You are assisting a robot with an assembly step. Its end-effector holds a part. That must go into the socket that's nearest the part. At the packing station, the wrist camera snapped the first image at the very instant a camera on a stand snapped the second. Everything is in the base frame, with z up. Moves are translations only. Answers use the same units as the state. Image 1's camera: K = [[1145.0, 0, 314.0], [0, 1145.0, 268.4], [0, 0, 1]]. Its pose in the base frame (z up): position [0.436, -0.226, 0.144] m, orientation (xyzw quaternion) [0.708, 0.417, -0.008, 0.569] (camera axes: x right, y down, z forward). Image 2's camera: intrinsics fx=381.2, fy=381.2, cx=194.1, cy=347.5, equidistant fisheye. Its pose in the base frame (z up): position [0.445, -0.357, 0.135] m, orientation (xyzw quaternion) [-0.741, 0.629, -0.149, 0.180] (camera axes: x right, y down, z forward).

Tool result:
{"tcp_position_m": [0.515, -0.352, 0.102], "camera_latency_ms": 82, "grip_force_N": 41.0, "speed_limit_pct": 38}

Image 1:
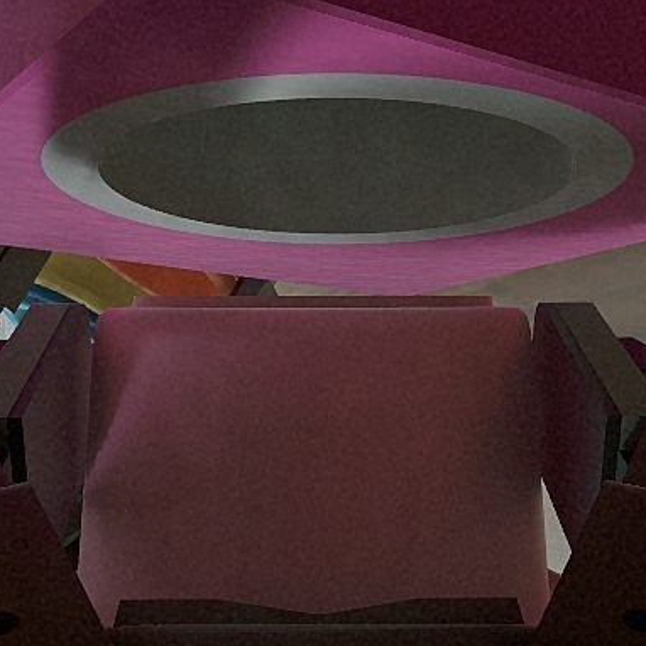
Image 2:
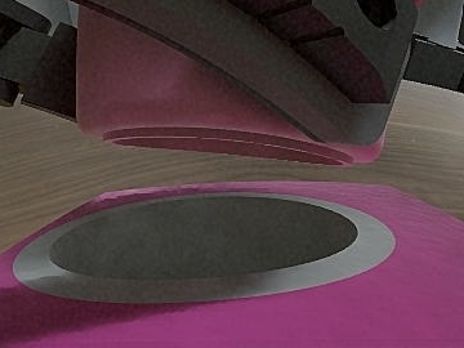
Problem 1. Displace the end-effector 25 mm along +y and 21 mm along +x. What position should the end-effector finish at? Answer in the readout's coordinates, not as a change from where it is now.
[0.536, -0.327, 0.102]
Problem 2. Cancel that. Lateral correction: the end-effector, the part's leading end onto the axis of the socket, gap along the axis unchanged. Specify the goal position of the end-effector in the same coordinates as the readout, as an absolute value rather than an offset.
[0.514, -0.346, 0.102]
